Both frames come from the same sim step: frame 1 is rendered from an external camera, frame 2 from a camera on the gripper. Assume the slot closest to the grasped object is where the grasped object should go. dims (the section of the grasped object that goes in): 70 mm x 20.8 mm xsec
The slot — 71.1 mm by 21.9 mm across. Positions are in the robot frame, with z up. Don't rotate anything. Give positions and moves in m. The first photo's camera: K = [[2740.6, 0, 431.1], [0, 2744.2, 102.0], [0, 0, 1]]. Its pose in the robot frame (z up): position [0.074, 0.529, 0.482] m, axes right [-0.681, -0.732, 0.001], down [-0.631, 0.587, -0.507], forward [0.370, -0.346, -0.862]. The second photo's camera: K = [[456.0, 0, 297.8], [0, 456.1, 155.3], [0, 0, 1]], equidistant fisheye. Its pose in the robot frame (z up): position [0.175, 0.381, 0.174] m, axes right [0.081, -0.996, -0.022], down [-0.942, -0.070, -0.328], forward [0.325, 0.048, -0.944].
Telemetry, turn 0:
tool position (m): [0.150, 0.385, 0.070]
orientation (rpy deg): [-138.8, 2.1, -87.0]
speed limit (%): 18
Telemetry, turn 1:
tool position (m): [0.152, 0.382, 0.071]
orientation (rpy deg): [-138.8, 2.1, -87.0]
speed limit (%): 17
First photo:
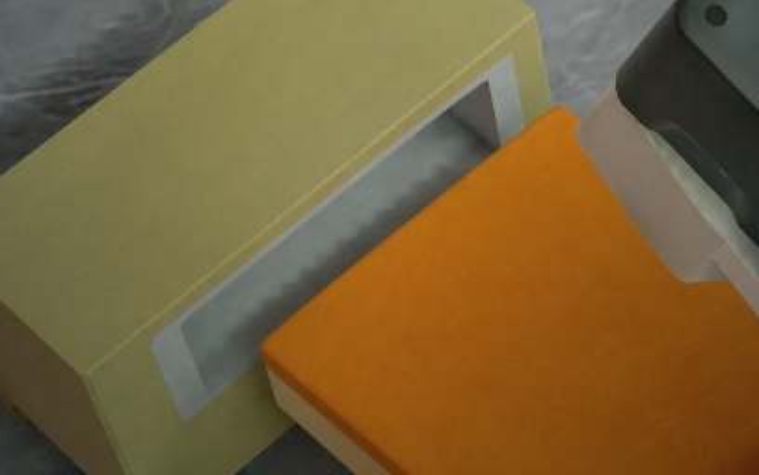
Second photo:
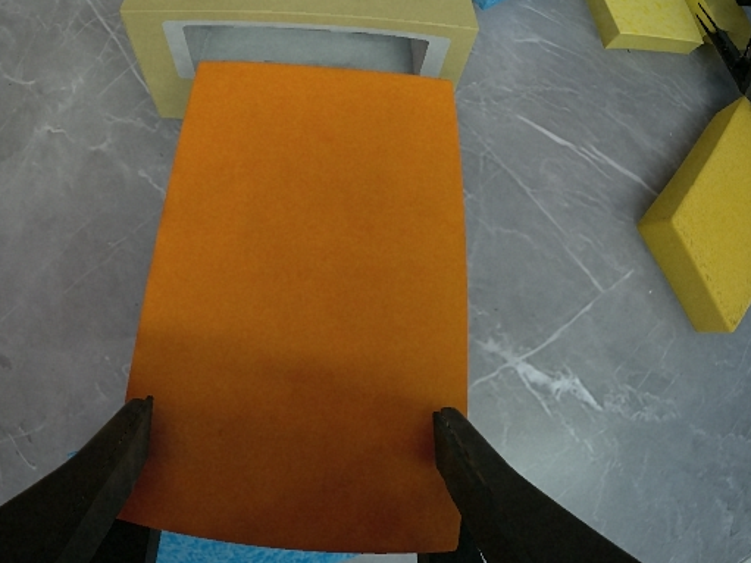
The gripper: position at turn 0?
[0.150, 0.385, 0.070]
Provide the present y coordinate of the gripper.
0.382 m
